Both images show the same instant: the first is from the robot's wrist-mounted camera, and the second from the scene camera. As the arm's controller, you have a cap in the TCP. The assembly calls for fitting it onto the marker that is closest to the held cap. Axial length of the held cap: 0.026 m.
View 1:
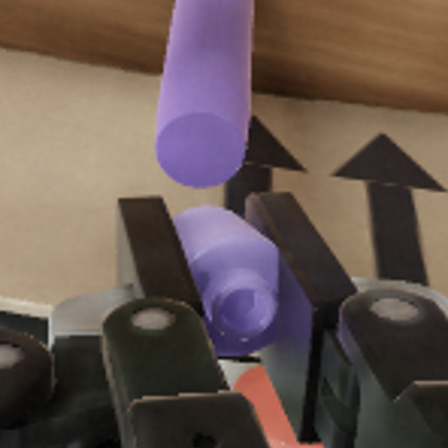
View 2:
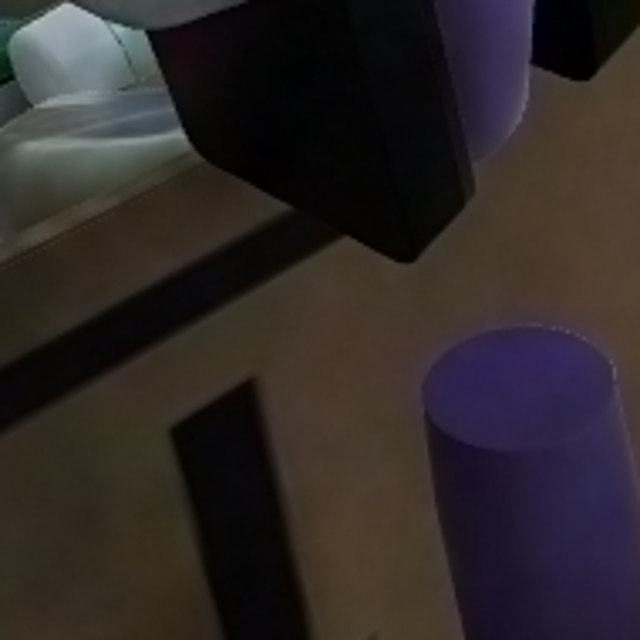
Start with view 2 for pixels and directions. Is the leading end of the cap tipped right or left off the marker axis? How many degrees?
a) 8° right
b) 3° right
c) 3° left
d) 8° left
c

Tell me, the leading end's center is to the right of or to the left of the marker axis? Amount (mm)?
Left, 4 mm

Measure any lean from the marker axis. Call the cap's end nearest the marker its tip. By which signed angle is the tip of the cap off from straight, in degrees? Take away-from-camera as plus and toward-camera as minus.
+23°

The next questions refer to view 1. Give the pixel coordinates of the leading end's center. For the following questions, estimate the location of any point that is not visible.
[203, 253]

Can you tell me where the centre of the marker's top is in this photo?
[199, 151]

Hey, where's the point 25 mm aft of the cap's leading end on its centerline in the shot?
[239, 309]

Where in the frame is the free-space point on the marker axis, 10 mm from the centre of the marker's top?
[195, 181]

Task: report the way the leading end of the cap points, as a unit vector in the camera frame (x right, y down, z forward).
[-0.01, -0.33, 0.94]

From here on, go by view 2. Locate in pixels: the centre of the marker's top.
[517, 382]

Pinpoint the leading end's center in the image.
[418, 97]

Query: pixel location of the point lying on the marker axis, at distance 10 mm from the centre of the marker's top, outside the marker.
[500, 277]

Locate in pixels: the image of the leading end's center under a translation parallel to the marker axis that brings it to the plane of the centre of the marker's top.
[469, 389]

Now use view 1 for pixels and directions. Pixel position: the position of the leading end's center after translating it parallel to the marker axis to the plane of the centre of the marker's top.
[214, 165]

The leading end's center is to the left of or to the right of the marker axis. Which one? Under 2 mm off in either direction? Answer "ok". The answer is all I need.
Right

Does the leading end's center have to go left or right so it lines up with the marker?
Left

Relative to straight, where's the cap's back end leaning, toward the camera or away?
It's leaning toward the camera.

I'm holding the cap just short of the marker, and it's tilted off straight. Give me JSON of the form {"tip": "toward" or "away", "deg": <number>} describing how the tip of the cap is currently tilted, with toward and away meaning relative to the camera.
{"tip": "away", "deg": 19}
